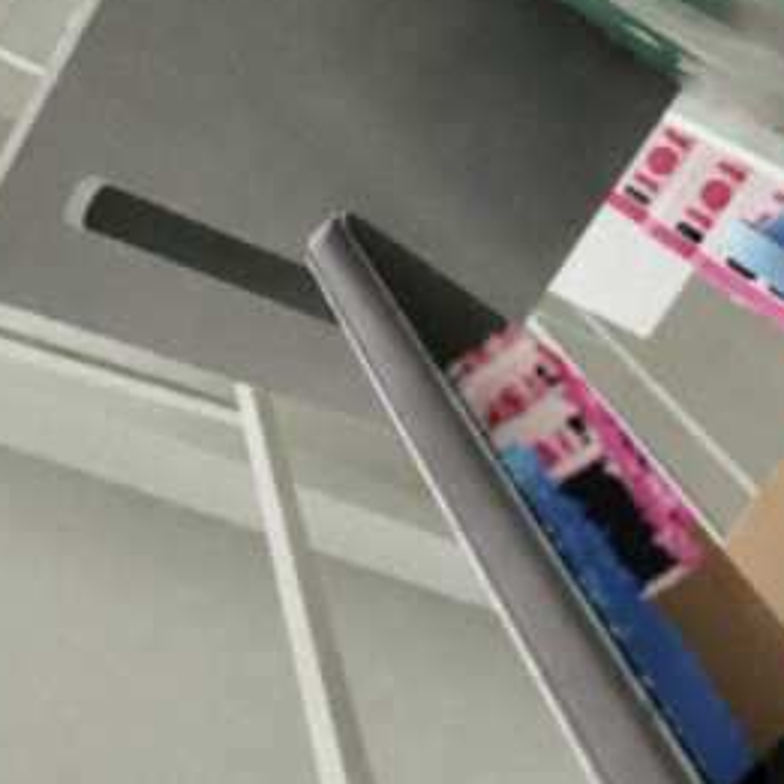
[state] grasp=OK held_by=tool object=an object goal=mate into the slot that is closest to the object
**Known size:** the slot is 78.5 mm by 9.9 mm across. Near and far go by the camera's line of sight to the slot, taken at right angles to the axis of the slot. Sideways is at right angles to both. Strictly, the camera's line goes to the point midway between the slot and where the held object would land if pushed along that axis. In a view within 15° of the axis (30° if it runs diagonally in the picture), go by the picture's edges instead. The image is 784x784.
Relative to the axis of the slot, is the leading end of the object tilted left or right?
left
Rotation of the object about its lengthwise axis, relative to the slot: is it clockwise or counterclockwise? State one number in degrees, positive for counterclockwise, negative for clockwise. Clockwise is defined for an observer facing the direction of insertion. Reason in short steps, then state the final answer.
Across its leading end, its midline runs from [434, 321] to [466, 288]
Matched to the slot, that would run from [437, 322] to [463, 287]
So it's rolled about 11° clockwise
So: -11
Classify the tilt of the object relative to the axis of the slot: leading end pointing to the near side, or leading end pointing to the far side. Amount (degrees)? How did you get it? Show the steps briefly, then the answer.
If it were straight, the object would be seen about 37° from end-on
It's seen about 49° from end-on
Its back end leans 49 - 37 = 12° to the far side, so its leading end points to the near side
So: near side, 12°
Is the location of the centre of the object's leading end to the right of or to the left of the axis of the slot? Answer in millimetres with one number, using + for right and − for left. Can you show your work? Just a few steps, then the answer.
Leading end at [450, 304], slot at [274, 278]
Gap along the axis ≈ 30.8 mm
Pushed straight in, it lands at [400, 233]
Its miss has a component of 132.1 px right
Scale that way ≈ 4.81 px/mm
Offset = 132.1 / 4.81 = 27.5 mm
So: 27.5
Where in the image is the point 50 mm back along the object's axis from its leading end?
[608, 527]
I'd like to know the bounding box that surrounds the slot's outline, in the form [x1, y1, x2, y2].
[76, 180, 435, 355]
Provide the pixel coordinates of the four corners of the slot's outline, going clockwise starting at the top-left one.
[102, 180], [435, 320], [412, 355], [76, 225]
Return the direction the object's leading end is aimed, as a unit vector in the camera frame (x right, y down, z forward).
[-0.43, -0.50, 0.75]
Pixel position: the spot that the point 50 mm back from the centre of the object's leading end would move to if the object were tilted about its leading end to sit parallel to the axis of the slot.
[581, 493]
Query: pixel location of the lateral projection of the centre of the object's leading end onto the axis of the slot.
[304, 360]
